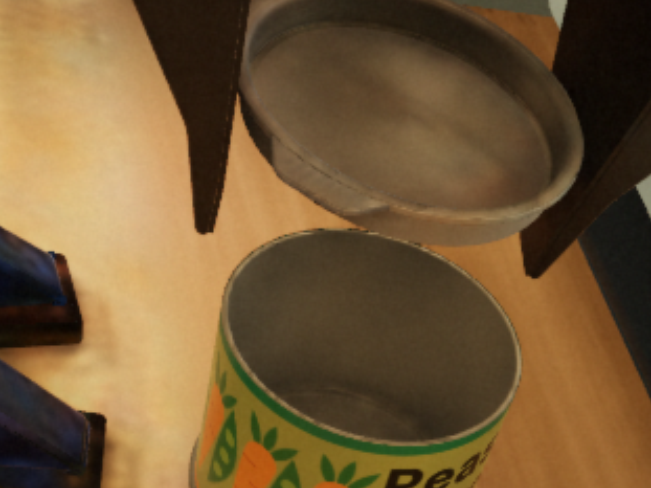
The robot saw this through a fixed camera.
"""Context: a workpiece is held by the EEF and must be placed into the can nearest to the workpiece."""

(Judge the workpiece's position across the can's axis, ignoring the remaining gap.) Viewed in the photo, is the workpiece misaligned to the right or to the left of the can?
Left
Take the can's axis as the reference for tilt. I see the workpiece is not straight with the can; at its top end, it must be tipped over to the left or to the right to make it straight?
It must be tipped to the left.
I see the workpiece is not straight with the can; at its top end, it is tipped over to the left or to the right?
It is tipped to the right.
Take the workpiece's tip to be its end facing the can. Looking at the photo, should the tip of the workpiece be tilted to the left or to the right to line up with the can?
To the right.
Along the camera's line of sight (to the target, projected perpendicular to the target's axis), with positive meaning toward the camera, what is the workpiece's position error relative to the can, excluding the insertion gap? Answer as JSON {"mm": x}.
{"mm": -5.6}
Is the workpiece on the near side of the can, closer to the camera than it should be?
No
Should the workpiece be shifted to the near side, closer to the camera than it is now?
Yes
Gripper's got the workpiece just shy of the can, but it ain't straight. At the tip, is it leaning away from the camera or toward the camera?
Away
